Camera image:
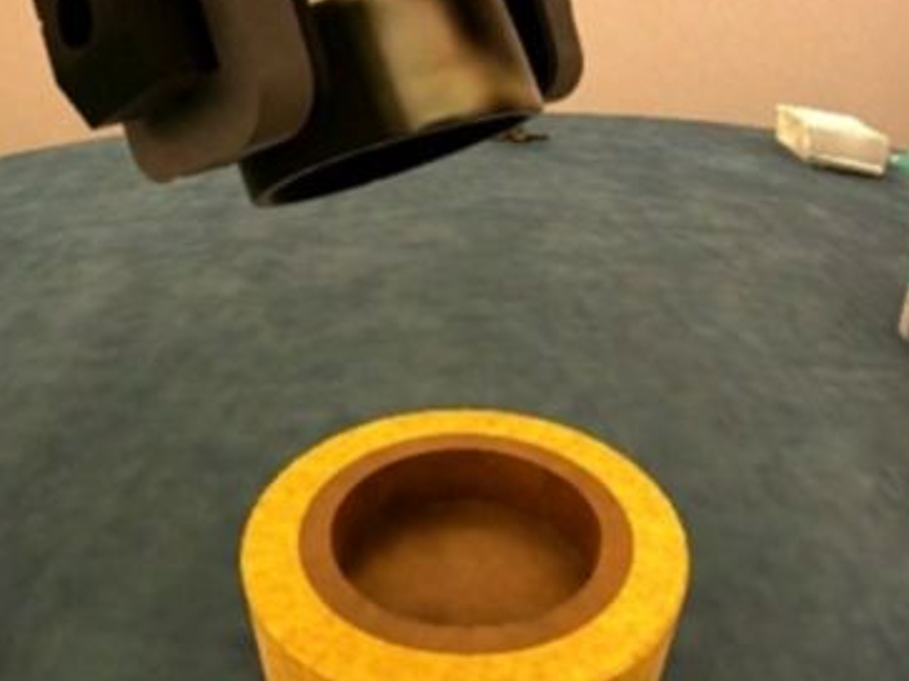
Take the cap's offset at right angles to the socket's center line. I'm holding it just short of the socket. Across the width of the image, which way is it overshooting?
To the left.

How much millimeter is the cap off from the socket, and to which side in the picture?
6.3 mm to the left

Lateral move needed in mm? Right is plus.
6.3 mm

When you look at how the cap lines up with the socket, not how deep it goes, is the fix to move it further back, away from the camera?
No

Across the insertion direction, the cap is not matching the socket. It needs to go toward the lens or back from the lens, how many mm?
Toward the lens, 6.6 mm.

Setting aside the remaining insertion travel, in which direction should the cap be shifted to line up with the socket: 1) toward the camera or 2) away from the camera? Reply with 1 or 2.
1

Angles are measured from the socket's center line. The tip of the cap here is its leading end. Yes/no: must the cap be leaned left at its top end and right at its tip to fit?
no

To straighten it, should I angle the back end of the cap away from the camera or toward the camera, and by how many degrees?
Toward the camera, 19 degrees
